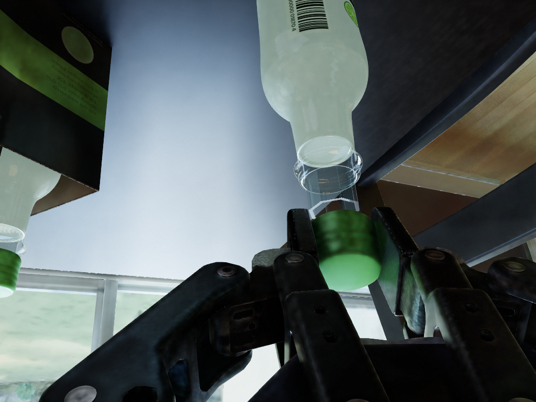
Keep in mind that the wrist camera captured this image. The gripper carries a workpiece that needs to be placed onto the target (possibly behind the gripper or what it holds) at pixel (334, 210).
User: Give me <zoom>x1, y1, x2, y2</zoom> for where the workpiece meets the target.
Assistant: <zoom>260, 150, 420, 310</zoom>
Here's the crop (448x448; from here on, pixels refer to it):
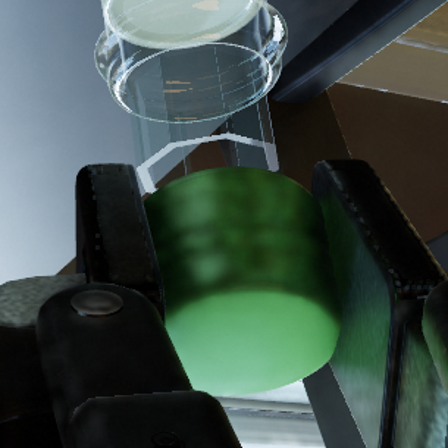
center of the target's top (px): (208, 168)
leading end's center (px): (223, 228)
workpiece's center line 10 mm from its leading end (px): (233, 292)
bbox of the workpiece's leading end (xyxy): [123, 162, 324, 287]
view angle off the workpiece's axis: 52°
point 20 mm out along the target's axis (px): (228, 302)
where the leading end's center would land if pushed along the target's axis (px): (209, 135)
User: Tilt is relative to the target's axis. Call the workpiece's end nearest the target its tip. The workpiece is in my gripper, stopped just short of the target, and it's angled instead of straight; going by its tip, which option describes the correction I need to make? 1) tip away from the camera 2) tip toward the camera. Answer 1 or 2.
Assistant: 2
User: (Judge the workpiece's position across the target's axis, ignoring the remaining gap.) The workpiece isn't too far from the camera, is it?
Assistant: No, it isn't.
